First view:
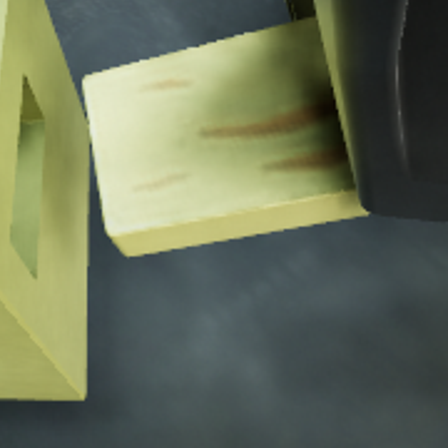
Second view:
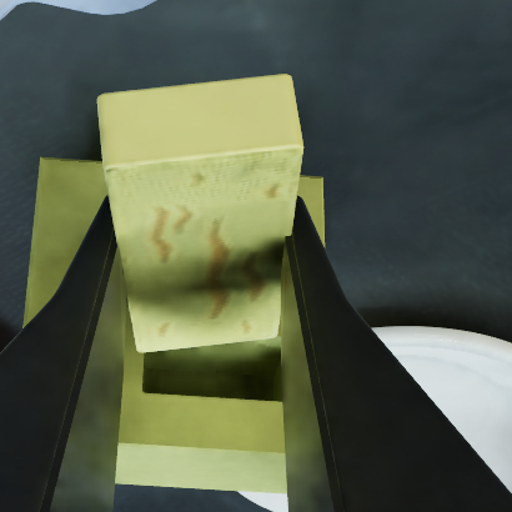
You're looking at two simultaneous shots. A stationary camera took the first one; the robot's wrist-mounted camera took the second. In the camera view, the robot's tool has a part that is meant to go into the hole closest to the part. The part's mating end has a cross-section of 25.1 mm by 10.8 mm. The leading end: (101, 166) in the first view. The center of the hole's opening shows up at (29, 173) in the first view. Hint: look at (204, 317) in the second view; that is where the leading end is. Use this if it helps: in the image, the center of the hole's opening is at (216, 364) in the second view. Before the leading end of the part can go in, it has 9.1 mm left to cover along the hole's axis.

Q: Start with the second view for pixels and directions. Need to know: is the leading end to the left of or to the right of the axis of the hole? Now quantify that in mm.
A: Left, 5 mm
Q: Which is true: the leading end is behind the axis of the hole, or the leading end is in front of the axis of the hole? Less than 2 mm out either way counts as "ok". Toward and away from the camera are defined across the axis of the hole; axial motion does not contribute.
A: Behind
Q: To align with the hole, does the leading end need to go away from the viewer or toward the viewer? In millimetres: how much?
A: Toward, 4 mm
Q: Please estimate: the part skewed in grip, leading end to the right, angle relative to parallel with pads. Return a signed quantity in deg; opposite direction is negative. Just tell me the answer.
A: 0
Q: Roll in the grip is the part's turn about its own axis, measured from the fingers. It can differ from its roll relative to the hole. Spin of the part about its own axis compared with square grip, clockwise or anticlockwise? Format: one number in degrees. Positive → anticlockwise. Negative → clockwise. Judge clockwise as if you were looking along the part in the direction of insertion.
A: 8
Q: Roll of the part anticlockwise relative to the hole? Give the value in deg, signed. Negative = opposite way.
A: 8
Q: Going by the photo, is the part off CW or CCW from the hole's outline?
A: It's off 8° CCW.
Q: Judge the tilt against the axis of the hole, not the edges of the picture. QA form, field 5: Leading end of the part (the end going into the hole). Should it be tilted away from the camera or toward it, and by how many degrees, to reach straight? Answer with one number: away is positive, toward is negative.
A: -6°
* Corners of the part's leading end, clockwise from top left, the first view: (80, 75), (98, 108), (122, 259), (104, 237)
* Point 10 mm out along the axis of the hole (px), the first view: (100, 167)
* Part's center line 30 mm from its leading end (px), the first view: (320, 117)
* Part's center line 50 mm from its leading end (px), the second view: (201, 203)
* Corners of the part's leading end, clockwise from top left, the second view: (131, 296), (269, 281), (277, 338), (137, 354)
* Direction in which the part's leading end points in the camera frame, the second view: [0.04, 0.45, 0.89]
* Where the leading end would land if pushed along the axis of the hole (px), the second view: (199, 336)
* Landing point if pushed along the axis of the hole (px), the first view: (40, 171)
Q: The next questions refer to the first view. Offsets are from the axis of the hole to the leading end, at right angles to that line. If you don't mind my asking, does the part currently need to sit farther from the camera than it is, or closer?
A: closer
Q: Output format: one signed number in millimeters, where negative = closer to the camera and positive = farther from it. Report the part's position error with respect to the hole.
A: 6
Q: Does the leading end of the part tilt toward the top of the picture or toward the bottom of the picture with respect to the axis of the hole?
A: Down
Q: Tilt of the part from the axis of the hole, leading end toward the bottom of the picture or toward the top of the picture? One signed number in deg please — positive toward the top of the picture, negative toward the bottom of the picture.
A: -7
